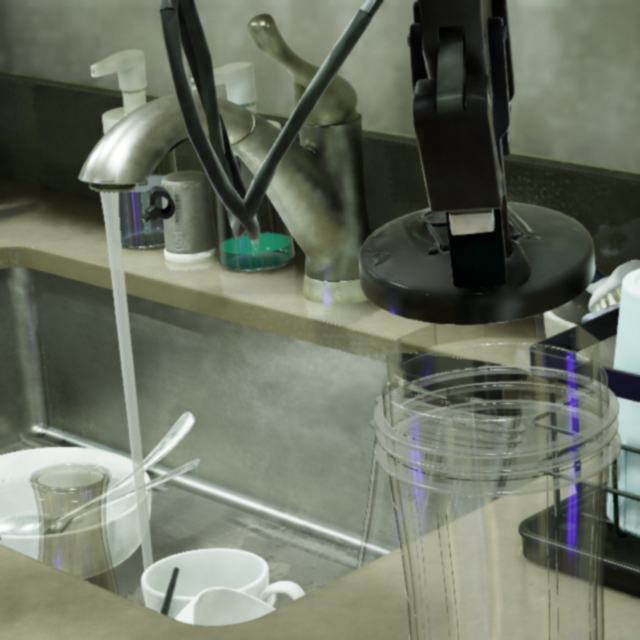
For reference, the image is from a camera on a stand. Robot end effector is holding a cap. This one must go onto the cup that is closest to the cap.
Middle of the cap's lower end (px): (476, 274)
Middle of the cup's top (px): (492, 348)
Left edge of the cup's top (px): (387, 353)
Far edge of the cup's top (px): (490, 315)
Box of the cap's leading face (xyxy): [360, 227, 595, 325]
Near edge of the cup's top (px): (495, 385)
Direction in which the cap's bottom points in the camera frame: [0.09, 0.90, 0.43]
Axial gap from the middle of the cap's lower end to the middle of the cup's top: 31.3 mm
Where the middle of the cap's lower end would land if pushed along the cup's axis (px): (480, 345)
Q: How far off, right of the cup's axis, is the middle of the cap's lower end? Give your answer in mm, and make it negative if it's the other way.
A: -5.0
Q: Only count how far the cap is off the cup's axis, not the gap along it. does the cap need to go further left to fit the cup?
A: no
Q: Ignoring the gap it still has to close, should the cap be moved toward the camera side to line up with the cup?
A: Yes
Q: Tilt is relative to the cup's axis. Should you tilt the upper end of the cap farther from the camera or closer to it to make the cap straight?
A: farther
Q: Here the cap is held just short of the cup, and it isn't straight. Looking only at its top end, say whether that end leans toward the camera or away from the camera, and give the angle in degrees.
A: Toward the camera, 7°
